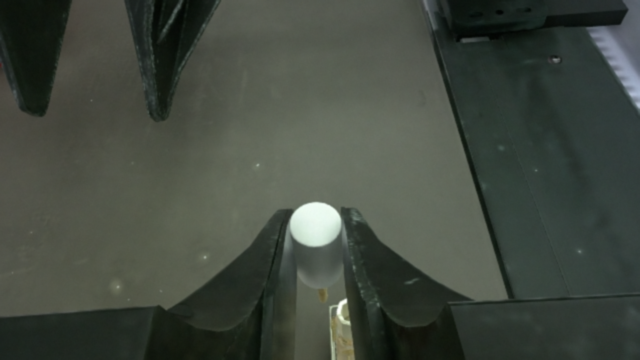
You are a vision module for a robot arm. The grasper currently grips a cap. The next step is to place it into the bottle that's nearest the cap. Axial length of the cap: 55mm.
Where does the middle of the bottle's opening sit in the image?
(351, 311)
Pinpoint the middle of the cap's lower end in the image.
(323, 299)
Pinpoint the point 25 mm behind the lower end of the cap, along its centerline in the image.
(320, 270)
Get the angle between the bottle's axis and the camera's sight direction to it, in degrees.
20.2
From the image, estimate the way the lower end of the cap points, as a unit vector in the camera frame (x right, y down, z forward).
[0.05, 0.60, 0.80]
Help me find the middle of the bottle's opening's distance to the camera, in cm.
18.2 cm
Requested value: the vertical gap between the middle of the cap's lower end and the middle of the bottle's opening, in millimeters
2.8
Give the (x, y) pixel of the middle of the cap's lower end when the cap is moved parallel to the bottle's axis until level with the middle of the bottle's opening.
(323, 302)
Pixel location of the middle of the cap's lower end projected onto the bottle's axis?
(351, 308)
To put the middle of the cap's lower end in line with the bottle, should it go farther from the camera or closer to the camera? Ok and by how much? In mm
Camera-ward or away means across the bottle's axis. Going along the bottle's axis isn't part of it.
4.3 mm closer
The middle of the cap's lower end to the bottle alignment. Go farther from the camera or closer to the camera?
closer
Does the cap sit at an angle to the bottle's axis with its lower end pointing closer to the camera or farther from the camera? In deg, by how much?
0.7° closer
